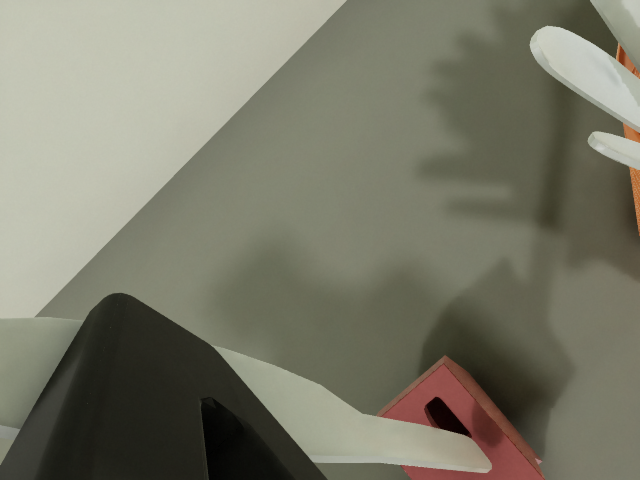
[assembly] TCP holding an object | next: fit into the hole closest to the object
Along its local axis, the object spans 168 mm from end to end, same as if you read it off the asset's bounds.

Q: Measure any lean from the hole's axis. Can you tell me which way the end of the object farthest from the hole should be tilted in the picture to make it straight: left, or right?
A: Right

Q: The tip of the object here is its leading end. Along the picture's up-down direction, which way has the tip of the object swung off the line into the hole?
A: Downward

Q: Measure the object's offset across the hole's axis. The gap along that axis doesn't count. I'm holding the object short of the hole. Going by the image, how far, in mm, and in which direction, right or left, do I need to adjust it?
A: 10 mm, left

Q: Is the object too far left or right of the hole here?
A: right

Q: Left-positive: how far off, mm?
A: -10 mm

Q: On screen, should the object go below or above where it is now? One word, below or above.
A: above
